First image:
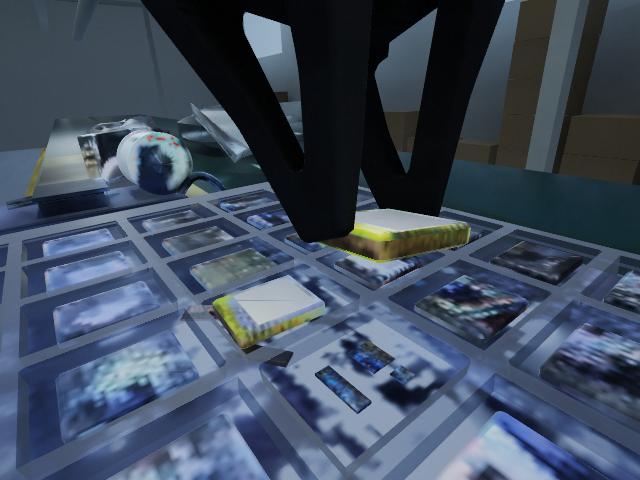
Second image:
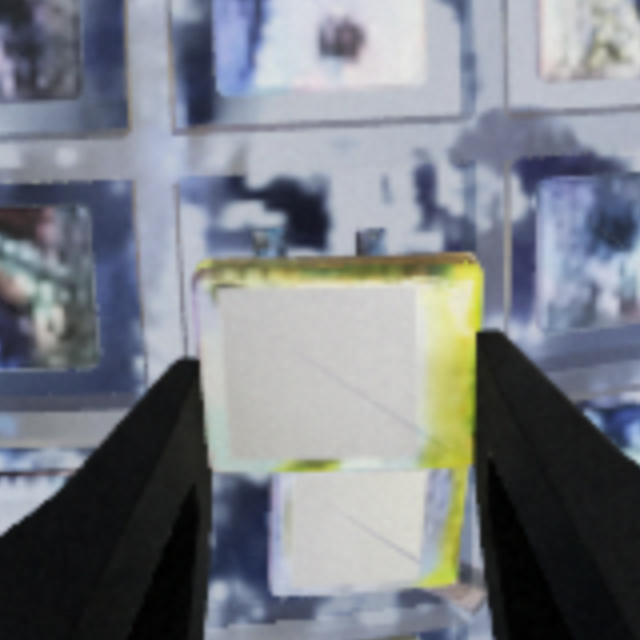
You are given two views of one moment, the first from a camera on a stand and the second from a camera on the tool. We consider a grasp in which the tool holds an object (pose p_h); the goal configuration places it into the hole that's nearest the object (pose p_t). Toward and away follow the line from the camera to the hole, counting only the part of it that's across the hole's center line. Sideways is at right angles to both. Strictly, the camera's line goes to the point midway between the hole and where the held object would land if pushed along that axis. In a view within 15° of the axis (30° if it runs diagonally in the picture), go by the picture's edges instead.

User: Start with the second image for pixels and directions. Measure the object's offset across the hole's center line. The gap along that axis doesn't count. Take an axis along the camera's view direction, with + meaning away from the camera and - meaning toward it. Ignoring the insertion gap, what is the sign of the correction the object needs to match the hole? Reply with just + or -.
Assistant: +

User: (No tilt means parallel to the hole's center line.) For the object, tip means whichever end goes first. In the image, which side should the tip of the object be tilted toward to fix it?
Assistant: Left

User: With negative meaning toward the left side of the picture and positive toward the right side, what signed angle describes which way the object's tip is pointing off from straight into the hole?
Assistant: +11°

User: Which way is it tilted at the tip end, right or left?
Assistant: right

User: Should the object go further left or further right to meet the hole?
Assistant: right

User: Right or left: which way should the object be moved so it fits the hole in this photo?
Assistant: right

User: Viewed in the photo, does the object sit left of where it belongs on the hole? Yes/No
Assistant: Yes
